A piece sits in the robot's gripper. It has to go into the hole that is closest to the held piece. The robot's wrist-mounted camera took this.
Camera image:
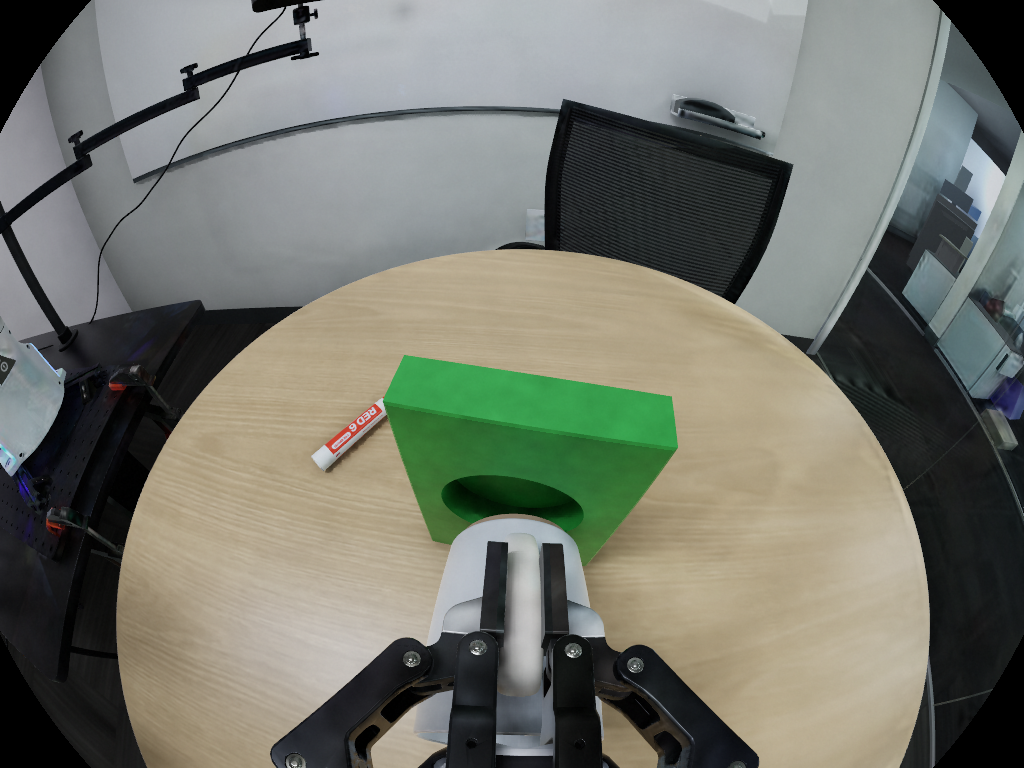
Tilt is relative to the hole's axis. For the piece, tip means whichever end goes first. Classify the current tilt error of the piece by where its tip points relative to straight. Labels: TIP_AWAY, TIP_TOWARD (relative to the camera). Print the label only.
TIP_AWAY
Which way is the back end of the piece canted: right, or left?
It's canted right.
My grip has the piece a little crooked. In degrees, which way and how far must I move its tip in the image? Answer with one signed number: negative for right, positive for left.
-6°
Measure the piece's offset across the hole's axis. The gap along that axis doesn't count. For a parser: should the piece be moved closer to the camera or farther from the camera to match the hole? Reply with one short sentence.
It should be moved closer to the camera.
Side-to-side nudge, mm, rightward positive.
-5.7 mm
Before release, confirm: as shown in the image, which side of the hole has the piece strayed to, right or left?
Right
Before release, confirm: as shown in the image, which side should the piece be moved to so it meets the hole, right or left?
Left
